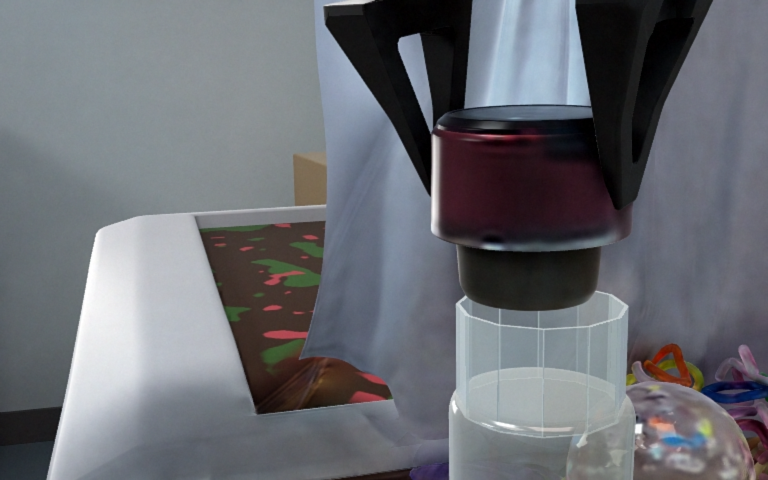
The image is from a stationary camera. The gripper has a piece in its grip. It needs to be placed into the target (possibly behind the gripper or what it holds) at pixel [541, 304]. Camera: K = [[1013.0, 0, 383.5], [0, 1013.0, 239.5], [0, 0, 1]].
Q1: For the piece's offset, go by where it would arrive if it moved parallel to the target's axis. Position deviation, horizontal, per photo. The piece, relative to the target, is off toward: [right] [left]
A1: Left

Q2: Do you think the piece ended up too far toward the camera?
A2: Yes
